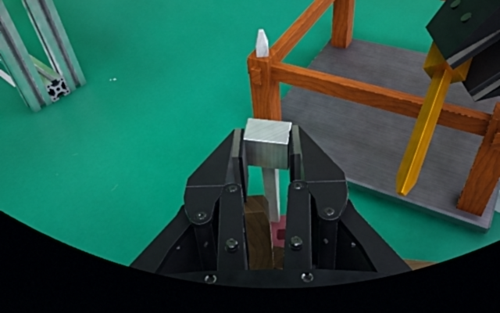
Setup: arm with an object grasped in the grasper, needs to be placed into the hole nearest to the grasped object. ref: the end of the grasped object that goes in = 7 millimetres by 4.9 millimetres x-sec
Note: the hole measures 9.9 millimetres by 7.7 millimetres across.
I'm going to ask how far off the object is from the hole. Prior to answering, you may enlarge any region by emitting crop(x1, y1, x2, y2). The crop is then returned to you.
crop(220, 190, 320, 290)
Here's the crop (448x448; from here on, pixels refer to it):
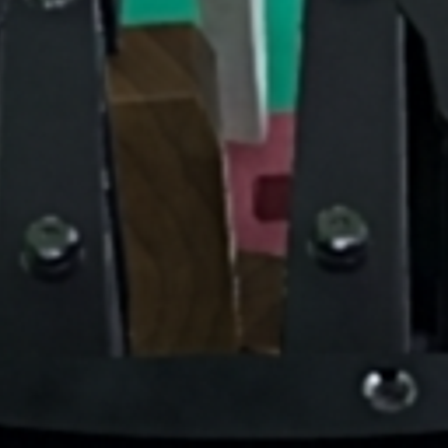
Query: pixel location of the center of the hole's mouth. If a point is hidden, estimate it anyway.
[288, 196]
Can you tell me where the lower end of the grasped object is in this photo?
[240, 133]
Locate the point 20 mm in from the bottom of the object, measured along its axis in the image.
[234, 60]
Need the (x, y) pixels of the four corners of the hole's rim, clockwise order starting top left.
[250, 175], [323, 171], [327, 218], [253, 223]
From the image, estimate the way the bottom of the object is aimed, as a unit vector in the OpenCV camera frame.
[0.08, 0.57, 0.81]
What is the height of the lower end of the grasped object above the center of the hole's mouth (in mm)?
7.9
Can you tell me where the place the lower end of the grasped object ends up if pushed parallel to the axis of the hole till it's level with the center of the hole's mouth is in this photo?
[242, 168]
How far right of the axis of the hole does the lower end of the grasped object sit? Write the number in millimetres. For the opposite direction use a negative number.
-6.0
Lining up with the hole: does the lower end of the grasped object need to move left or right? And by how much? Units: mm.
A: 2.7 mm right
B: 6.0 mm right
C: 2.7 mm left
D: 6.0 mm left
B
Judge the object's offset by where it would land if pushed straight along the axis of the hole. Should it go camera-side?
Yes.
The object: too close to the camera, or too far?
Too far
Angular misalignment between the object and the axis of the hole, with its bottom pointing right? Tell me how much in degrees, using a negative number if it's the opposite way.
0
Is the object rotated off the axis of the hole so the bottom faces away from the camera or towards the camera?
away
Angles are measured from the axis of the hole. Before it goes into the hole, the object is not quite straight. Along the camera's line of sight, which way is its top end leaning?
Toward the camera
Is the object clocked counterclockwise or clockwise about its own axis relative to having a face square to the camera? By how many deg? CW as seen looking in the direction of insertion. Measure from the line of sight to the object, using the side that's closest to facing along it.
13° clockwise
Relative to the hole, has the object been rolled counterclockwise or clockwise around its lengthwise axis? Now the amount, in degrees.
12° clockwise
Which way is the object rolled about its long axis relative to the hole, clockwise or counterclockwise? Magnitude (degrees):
12° clockwise
